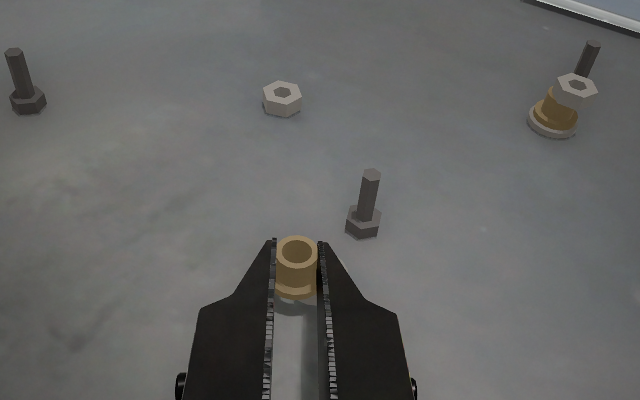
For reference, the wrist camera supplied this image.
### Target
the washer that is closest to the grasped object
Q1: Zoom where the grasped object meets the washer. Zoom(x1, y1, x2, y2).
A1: zoom(220, 180, 440, 400)
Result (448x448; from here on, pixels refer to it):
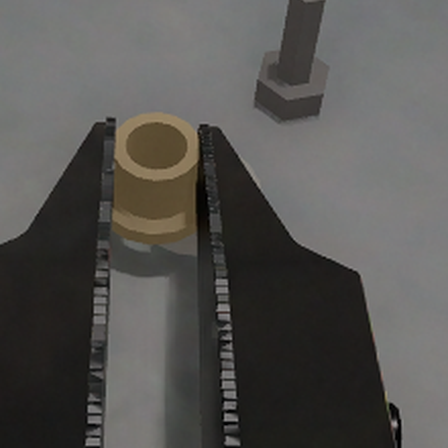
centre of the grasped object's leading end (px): [153, 196]
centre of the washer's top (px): [196, 191]
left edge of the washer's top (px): [129, 184]
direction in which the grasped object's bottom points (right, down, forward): [-0.06, 0.71, 0.70]
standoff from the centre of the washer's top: 3.5 mm
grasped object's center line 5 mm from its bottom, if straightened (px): [156, 169]
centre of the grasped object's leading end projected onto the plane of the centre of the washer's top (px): [152, 214]
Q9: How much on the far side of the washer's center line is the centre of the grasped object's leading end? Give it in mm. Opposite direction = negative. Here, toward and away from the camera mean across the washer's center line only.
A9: -4.0
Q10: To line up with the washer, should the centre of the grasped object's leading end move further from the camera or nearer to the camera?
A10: further
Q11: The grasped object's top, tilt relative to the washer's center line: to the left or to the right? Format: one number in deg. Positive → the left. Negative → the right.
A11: 1
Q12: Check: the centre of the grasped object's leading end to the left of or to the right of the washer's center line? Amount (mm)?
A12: 4.9 mm left
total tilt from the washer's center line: 1°
